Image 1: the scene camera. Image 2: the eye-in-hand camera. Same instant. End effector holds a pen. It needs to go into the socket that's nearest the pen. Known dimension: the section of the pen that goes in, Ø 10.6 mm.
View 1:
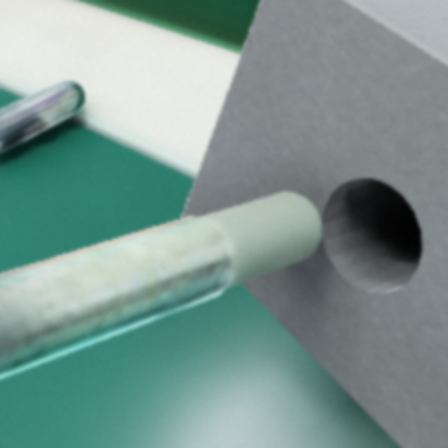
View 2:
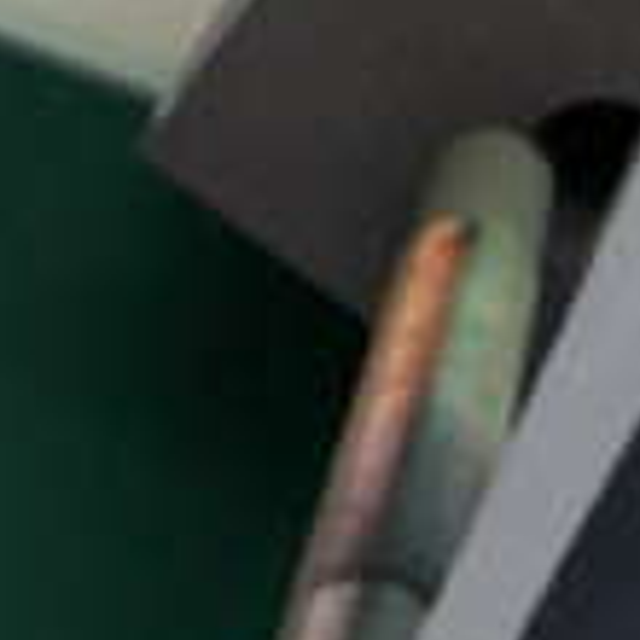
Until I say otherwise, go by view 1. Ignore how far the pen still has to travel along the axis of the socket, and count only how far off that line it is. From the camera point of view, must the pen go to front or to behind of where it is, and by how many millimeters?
To front, 8 mm
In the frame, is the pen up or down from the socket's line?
It's up from the line in the frame.
